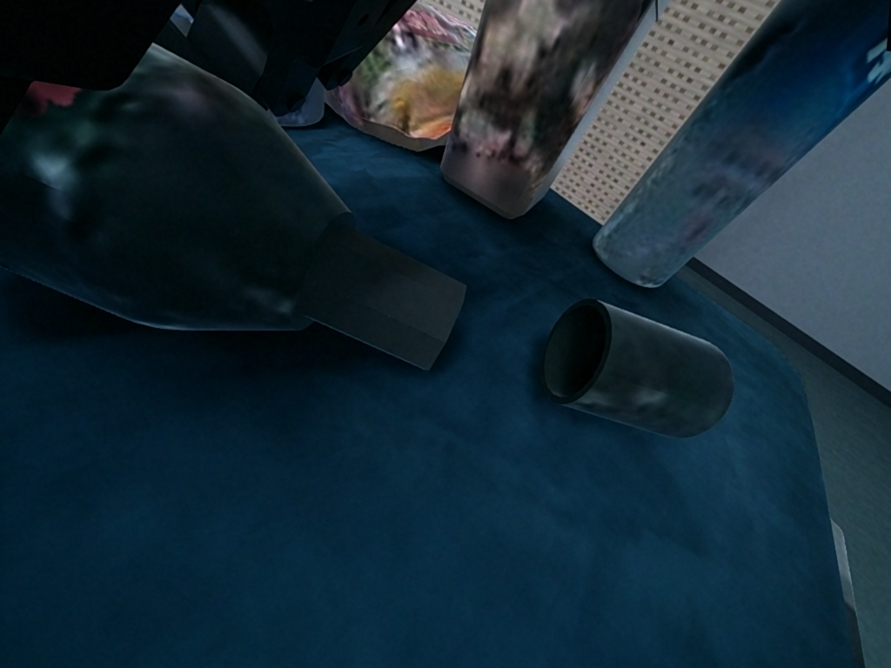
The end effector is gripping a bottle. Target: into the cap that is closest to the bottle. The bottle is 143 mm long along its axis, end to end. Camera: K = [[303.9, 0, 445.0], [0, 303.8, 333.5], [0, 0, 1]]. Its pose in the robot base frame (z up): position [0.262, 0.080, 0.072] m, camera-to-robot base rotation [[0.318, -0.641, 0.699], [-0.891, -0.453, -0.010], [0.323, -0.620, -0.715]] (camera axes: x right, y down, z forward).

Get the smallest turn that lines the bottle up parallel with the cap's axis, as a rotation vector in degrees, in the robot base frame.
[-4, -1, 6]
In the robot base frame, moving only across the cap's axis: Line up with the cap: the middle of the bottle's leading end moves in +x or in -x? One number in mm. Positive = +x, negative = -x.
3.5
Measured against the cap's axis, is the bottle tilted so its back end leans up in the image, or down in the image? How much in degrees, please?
Up, 7 degrees
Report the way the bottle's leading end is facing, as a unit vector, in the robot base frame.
[0.10, -0.99, -0.06]
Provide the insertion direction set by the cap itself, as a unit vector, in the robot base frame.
[0.21, -0.98, 0.00]
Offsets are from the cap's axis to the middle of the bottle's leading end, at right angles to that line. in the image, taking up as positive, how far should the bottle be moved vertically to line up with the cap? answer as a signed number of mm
+4.7 mm
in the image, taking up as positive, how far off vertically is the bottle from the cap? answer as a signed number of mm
-4.7 mm
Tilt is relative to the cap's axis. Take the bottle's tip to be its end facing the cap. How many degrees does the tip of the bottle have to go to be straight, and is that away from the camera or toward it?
2°, away from the camera
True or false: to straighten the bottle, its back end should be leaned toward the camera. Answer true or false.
true
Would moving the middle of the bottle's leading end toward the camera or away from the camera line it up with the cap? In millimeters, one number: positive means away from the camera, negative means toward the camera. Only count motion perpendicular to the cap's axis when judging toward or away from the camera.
0.5
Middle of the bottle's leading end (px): (445, 329)
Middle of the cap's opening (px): (570, 350)
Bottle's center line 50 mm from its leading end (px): (233, 228)
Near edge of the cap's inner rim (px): (601, 358)
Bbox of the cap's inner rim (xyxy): [544, 305, 605, 397]
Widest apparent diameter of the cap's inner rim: 96 px
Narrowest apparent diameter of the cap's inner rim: 54 px
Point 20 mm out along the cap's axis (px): (498, 325)
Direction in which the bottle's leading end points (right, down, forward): [0.90, 0.42, 0.13]
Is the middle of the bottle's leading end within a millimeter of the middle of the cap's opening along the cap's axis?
No
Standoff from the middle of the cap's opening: 32.0 mm
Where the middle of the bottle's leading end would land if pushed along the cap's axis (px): (565, 368)
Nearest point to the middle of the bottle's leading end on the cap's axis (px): (451, 309)
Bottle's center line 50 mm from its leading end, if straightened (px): (218, 254)
